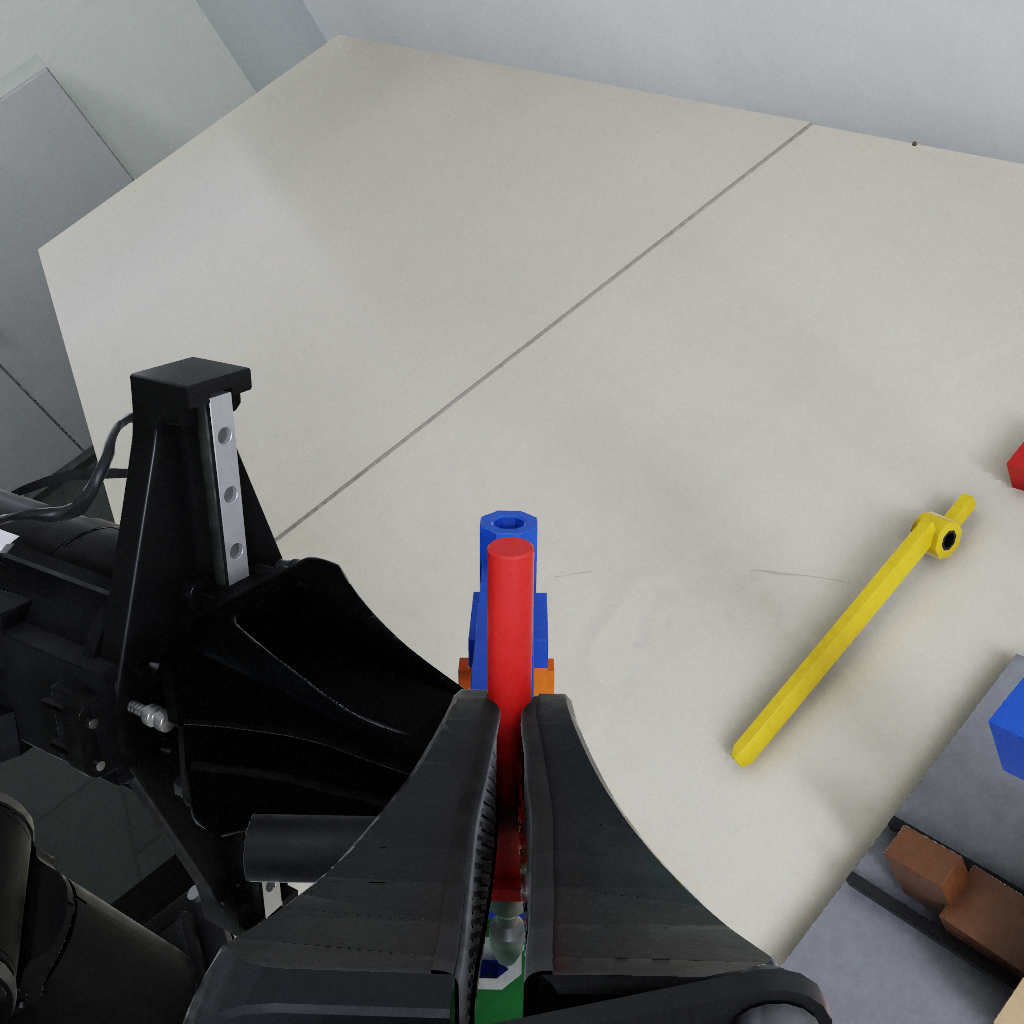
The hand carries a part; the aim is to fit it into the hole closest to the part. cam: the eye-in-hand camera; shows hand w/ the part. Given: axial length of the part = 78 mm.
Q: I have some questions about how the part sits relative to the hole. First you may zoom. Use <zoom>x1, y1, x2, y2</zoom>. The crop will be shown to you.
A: <zoom>390, 804, 610, 1024</zoom>
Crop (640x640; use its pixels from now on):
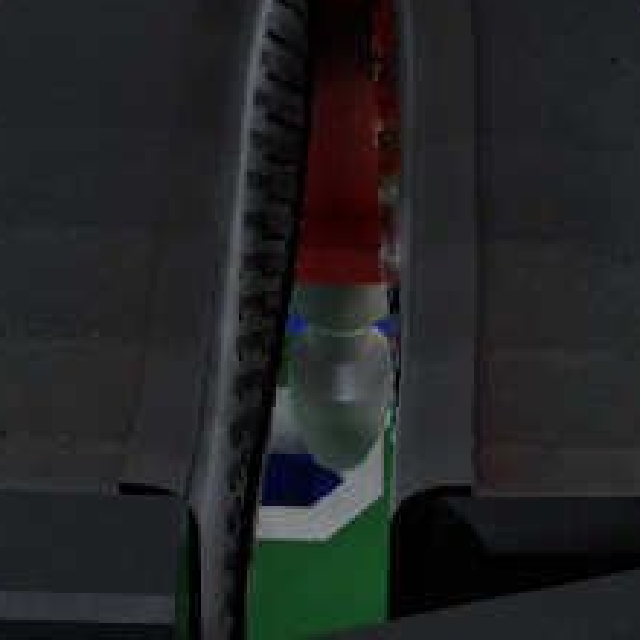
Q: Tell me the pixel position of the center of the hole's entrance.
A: (288, 462)
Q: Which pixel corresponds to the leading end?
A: (339, 452)
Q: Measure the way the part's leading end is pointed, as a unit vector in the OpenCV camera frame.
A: [-0.01, 0.90, 0.43]
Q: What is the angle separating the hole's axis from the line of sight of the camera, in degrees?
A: 42°
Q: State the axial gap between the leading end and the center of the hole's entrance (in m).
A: 0.003 m
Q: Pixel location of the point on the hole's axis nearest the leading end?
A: (289, 428)
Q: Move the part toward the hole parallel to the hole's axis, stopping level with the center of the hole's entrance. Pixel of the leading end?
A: (339, 486)
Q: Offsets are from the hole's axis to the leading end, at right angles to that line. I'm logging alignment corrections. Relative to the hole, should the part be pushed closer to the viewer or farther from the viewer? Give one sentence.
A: It should be pushed farther from the viewer.
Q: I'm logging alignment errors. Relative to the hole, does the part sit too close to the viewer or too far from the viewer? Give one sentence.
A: It sits too close to the viewer.
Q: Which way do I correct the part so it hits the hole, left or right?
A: left
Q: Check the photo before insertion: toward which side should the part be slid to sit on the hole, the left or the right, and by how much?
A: The left, 3 mm
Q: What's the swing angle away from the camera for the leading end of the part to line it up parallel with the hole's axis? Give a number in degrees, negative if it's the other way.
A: 0
